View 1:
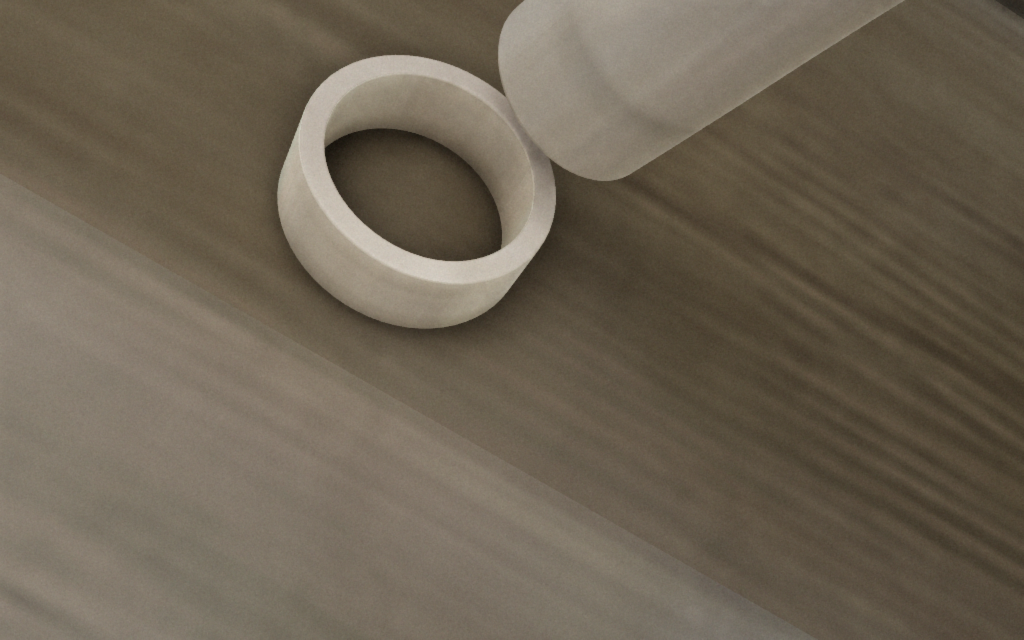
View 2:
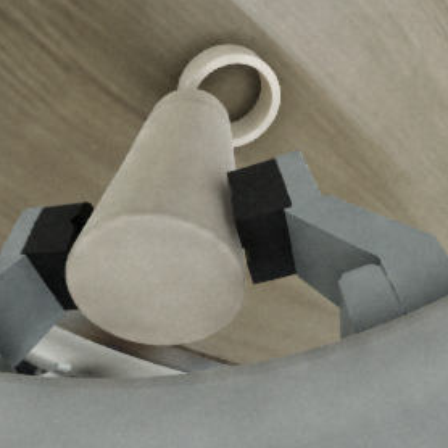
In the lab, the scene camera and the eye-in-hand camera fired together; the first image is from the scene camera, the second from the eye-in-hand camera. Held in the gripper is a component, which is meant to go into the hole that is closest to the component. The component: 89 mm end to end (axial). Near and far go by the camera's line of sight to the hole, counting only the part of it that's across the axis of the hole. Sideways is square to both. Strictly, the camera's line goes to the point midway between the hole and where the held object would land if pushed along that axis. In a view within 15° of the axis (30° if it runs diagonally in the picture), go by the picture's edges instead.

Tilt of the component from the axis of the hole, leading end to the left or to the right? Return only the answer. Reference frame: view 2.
right
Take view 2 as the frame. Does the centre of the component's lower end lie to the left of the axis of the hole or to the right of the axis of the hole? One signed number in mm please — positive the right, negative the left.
-18.8
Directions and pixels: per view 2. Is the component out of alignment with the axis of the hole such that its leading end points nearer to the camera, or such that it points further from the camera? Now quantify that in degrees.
14° further
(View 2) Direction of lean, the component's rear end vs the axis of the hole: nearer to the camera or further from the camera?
nearer
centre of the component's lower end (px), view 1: [574, 90]
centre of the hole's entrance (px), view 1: [432, 163]
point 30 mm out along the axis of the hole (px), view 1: [507, 29]
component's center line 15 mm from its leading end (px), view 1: [643, 40]
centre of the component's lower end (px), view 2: [189, 127]
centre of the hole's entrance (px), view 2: [233, 103]
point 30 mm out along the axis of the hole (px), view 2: [256, 139]
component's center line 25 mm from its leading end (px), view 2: [184, 152]
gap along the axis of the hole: 13.1 mm
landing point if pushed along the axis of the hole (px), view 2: [183, 112]
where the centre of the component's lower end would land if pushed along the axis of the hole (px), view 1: [540, 142]
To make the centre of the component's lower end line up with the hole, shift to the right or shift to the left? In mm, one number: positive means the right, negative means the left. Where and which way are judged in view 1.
-12.2
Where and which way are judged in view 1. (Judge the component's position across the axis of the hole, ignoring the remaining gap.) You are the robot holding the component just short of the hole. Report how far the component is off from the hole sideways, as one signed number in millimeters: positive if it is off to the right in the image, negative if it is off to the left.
+12.2 mm
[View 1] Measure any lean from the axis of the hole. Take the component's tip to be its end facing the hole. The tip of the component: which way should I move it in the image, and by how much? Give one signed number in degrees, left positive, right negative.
-16°
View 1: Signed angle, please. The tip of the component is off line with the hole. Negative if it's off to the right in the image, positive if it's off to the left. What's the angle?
16°
